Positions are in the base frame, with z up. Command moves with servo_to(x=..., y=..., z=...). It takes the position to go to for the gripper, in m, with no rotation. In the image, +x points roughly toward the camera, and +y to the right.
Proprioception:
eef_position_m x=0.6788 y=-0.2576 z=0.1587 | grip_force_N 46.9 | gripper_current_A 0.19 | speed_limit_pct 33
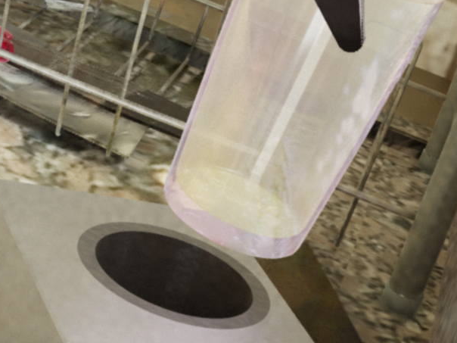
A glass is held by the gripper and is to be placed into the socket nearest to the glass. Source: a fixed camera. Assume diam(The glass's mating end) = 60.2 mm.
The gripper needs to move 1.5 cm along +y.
servo_to(x=0.6788, y=-0.2426, z=0.1587)
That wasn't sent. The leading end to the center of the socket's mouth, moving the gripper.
servo_to(x=0.6843, y=-0.2707, z=0.1336)
